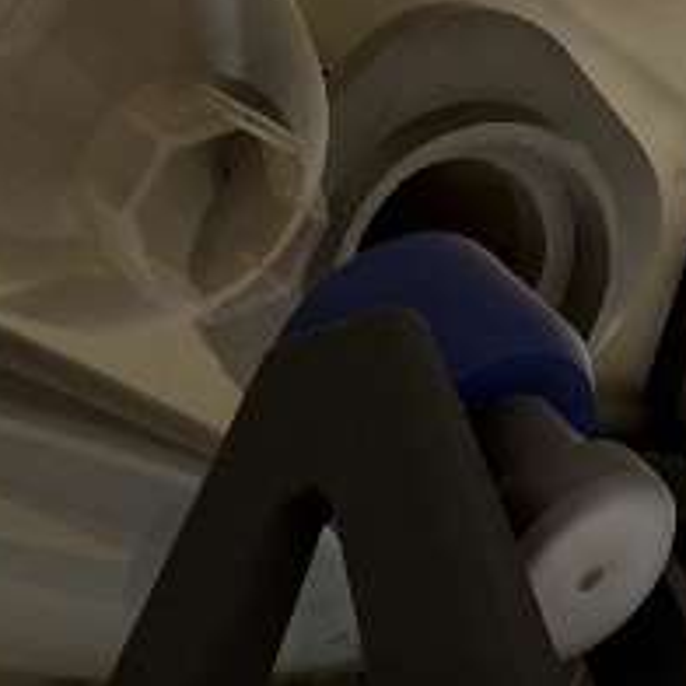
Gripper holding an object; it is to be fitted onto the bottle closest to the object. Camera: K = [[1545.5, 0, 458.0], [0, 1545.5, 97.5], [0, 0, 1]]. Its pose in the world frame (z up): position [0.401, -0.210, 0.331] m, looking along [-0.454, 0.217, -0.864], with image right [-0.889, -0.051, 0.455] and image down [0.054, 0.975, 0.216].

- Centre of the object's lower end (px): [389, 359]
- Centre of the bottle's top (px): [228, 219]
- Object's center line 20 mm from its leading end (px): [515, 497]
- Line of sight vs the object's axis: 49°
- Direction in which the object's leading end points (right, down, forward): [-0.54, -0.44, 0.72]
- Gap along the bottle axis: 17.4 mm
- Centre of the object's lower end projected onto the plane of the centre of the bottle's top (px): [316, 296]
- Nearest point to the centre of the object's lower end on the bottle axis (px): [294, 277]
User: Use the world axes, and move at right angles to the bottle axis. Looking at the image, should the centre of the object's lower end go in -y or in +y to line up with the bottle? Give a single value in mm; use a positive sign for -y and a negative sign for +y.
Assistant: 8.8
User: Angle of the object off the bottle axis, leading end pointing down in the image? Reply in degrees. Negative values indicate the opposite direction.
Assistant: -14
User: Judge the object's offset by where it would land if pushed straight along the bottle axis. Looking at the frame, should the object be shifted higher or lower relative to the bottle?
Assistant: Higher
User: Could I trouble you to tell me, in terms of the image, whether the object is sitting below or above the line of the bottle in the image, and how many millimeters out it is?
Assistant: Below, 9.4 mm
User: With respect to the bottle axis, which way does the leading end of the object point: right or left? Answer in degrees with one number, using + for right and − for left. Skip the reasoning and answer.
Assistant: -7
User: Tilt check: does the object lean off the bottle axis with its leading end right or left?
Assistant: Left
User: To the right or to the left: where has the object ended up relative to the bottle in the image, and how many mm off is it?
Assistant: To the right, 8.8 mm
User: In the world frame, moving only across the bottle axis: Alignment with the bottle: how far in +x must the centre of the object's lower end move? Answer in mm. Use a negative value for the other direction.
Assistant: 9.4
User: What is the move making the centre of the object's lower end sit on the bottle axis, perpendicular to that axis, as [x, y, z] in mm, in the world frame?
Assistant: [9.4, -8.8, 0.0]
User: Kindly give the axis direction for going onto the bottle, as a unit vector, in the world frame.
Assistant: [0.00, 0.00, -1.00]
